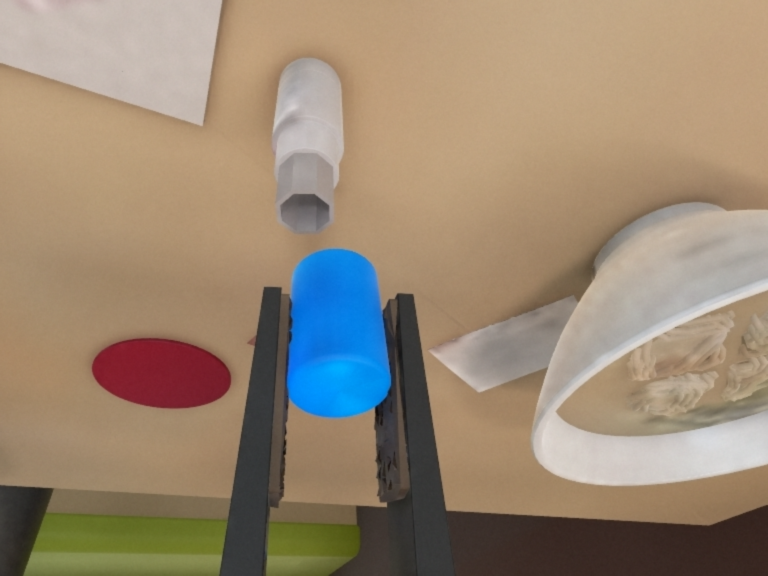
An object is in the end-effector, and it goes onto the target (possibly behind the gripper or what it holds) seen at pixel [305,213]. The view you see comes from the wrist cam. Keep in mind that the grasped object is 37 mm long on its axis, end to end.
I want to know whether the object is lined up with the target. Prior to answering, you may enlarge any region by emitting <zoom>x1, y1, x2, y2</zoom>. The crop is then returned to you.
<zoom>180, 170, 500, 490</zoom>
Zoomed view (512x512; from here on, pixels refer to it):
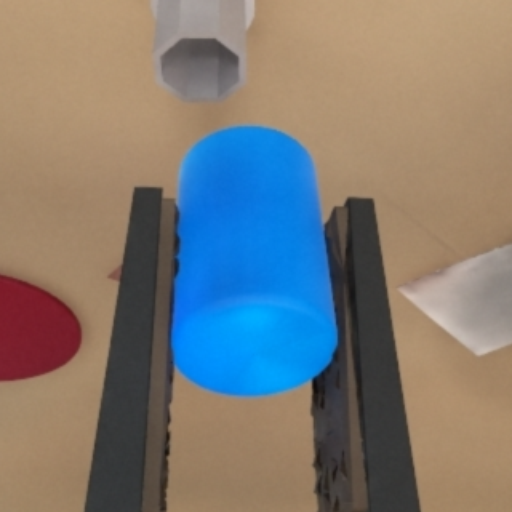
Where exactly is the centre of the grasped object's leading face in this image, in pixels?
[248, 178]
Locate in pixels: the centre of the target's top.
[200, 69]
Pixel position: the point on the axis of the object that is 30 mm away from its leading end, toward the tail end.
[253, 313]
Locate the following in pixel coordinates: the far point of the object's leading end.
[246, 225]
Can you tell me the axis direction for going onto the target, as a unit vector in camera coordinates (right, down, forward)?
[-0.08, -0.75, 0.65]
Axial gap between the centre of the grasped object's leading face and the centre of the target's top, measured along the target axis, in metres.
0.0256 m
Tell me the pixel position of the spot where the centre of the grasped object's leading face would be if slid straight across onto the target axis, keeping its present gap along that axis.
[196, 166]
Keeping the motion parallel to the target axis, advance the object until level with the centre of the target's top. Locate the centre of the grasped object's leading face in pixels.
[246, 81]
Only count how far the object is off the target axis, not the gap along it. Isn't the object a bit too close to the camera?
No
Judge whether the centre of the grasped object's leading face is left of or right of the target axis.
Right
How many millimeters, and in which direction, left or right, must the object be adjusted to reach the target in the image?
8.9 mm, left
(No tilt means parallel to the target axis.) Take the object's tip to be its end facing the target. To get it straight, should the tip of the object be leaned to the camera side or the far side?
Lean it 6° to the camera side.
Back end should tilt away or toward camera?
away
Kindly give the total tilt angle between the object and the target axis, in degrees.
6 degrees
